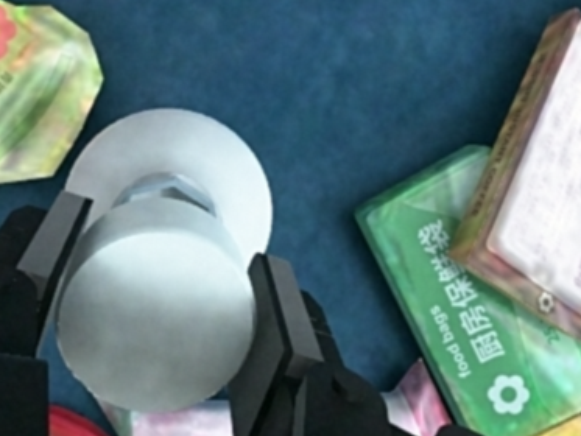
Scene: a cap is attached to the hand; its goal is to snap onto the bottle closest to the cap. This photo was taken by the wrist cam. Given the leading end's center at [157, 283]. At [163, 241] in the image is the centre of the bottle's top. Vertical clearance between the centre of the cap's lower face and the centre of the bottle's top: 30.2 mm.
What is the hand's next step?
Tilt the cap's back end 11° toward the top of the picture, pivoting on its leading end. Move the cap 2.8 mm toward the top of the picture. Then guide it straight on.

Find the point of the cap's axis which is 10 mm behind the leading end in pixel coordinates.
[156, 306]

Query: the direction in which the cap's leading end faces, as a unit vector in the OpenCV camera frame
[-0.05, -0.16, 0.98]

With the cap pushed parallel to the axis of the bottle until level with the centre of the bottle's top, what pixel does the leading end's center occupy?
[161, 252]

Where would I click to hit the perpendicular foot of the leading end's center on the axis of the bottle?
[159, 268]

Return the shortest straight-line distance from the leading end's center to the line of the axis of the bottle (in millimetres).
2.9
